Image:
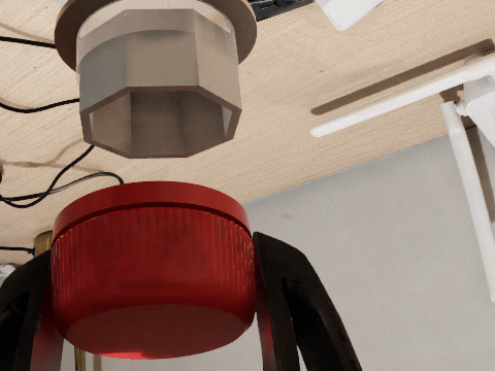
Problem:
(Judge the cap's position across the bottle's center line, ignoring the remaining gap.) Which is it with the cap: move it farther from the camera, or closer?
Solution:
Move it closer to the camera, 8 mm.
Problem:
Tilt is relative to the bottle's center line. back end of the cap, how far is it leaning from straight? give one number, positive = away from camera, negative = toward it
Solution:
-9°
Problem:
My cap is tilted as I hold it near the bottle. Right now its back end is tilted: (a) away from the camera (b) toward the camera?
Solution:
b
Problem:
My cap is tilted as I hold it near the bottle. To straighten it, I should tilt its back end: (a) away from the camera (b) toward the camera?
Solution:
a
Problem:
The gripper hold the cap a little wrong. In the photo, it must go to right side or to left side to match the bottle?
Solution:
Right side
